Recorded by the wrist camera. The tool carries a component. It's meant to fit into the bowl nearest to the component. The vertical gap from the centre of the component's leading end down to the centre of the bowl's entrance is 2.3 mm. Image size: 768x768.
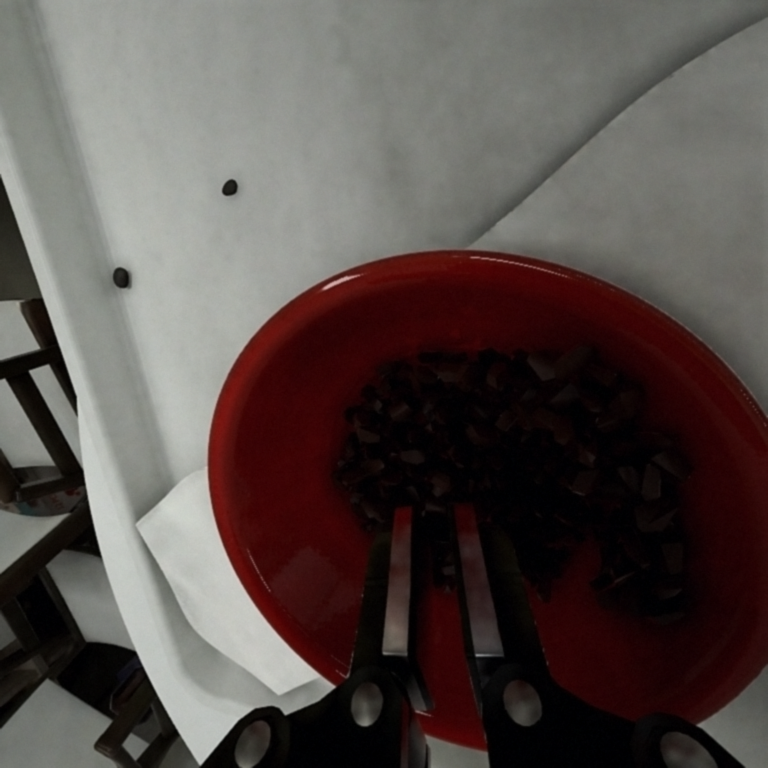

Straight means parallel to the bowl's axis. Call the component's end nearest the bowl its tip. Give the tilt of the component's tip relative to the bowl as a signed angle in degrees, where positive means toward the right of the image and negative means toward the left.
-10°

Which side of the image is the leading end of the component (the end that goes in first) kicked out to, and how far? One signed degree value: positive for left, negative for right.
10°

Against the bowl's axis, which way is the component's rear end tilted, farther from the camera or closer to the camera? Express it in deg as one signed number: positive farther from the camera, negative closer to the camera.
0

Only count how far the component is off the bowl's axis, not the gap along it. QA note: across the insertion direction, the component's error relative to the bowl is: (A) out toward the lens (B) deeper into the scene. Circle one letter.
A

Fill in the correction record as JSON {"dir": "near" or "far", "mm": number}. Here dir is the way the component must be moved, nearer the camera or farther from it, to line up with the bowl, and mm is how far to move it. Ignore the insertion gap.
{"dir": "far", "mm": 10.2}

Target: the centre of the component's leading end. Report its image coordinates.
(438, 522)

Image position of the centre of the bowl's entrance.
(439, 547)

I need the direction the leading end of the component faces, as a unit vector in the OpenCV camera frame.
[0.15, -0.30, 0.94]

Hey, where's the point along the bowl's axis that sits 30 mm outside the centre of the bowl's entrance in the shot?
(416, 644)

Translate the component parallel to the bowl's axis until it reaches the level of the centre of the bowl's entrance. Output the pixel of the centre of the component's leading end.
(440, 517)

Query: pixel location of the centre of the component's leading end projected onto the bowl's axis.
(438, 553)
